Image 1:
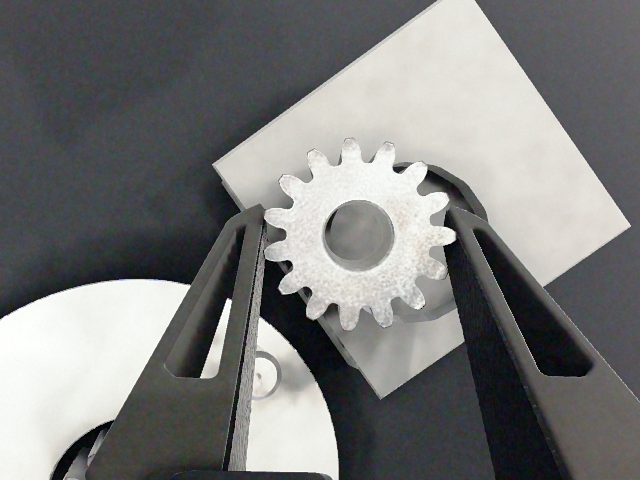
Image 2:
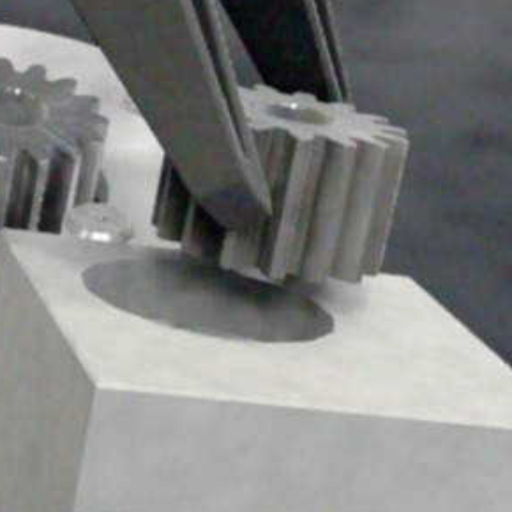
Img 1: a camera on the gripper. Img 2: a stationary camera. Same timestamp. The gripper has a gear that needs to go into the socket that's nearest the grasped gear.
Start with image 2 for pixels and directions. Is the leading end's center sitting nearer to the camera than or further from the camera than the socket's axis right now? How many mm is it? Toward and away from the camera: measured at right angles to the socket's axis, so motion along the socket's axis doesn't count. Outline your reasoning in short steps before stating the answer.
Leading end at (265, 247), socket at (208, 299)
Gap along the axis ≈ 7.6 mm
Pushed straight in, it lands at (256, 287)
Its miss has a component of 21.6 px further from the camera
Scale that way ≈ 1.43 px/mm
Offset = 21.6 / 1.43 = 15.1 mm
Answer: further, 15.1 mm

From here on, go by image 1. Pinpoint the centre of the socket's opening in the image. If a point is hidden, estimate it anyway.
(410, 243)

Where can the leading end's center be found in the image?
(352, 232)

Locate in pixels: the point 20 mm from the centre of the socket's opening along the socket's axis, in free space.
(423, 247)

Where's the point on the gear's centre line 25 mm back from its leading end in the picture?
(358, 235)

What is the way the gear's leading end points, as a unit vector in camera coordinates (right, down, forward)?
[0.01, -0.04, 1.00]

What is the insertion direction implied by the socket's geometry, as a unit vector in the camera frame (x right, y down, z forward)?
[0.02, -0.05, 1.00]

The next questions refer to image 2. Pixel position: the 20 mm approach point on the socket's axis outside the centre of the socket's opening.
(230, 189)

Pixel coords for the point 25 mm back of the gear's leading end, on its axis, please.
(293, 112)

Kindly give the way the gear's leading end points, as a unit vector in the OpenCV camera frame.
[-0.19, 0.92, 0.35]

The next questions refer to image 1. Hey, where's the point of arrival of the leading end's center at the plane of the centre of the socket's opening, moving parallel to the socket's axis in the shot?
(350, 231)

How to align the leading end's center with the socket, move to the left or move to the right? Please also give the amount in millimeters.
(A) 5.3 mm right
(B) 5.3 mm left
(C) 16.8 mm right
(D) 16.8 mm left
C

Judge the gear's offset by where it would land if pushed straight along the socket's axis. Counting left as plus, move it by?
-16.8 mm
